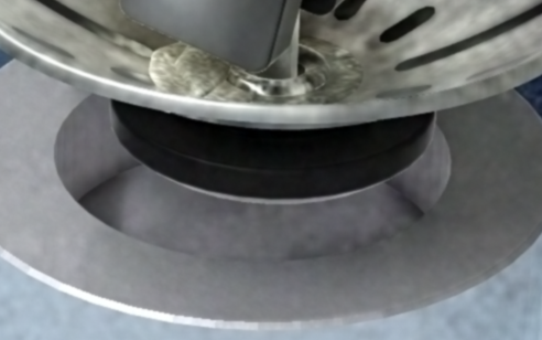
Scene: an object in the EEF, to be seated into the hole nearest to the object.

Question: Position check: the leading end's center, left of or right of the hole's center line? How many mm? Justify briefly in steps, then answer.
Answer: Leading end at [271, 141], hole at [252, 154]
Gap along the axis ≈ 2.4 mm
Pushed straight in, it lands at [270, 158]
Its miss has a component of 18.5 px right
Scale that way ≈ 7.72 px/mm
Offset = 18.5 / 7.72 = 2.4 mm
Final answer: right, 2.4 mm
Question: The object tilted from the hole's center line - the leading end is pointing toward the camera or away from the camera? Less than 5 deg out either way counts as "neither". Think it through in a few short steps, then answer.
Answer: If it were straight, the object would be seen about 59° from end-on
It's seen about 62° from end-on
Its top leans 62 - 59 = 3° away from the camera, so its leading end points toward the camera
Final answer: neither
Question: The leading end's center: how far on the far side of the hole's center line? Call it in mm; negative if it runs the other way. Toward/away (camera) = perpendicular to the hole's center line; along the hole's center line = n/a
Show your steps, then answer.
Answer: Leading end at [271, 141], hole at [252, 154]
Gap along the axis ≈ 2.4 mm
Pushed straight in, it lands at [270, 158]
Its miss has a component of 3.3 px toward the camera
Scale that way ≈ 4.01 px/mm
Offset = 3.3 / 4.01 = 0.8 mm
Final answer: -0.8
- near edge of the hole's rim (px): [248, 261]
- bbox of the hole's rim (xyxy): [53, 55, 451, 261]
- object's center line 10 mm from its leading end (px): [274, 72]
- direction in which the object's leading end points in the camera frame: [-0.03, 0.90, 0.44]
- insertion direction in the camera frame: [-0.03, 0.87, 0.49]
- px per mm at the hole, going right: 7.7
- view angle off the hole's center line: 59 deg
